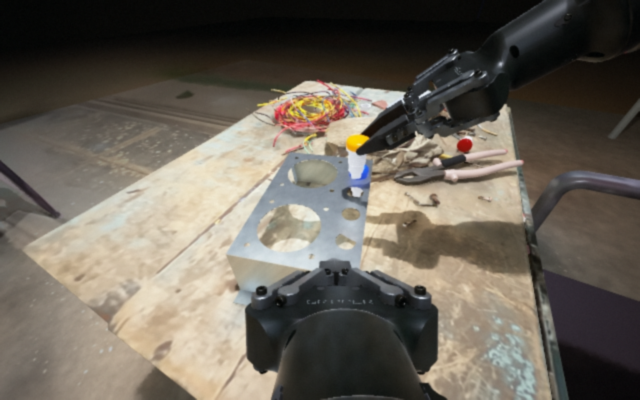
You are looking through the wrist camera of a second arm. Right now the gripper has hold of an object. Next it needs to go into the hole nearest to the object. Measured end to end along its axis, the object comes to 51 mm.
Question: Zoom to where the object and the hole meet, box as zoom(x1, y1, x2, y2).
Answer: zoom(300, 120, 400, 220)
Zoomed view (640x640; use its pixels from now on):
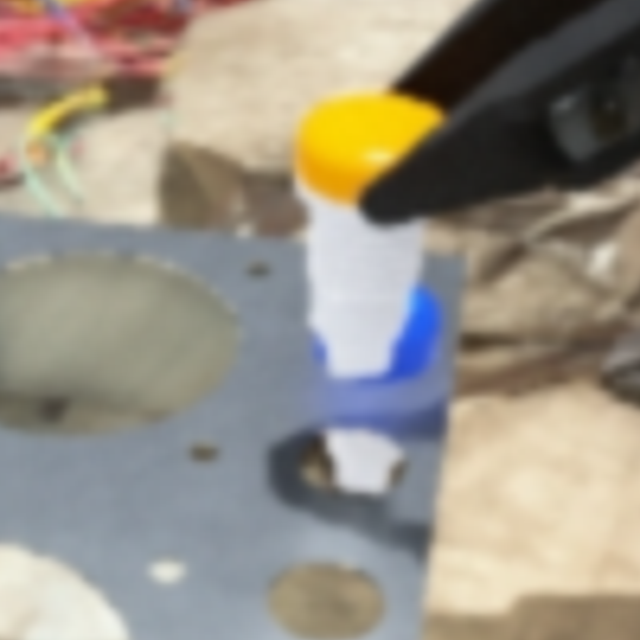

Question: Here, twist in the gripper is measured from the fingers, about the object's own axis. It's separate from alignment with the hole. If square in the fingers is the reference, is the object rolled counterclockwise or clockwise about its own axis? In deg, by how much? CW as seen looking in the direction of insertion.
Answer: Unclear from this view: probably between 1° counterclockwise and 34° counterclockwise. A closer look or another angle would help.

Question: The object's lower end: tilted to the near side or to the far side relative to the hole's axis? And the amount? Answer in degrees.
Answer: 0°

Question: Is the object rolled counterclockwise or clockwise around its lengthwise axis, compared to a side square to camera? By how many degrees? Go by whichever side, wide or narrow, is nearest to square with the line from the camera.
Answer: Hard to tell from this view: probably between 3° clockwise and 30° counterclockwise. A closer look or another angle would help.
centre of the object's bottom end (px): [353, 358]
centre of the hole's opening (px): [352, 461]
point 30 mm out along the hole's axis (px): [363, 339]
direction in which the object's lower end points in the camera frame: [0.02, 0.74, 0.67]
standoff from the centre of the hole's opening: 25.3 mm
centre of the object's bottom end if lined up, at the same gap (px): [361, 359]
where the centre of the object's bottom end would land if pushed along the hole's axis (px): [345, 459]
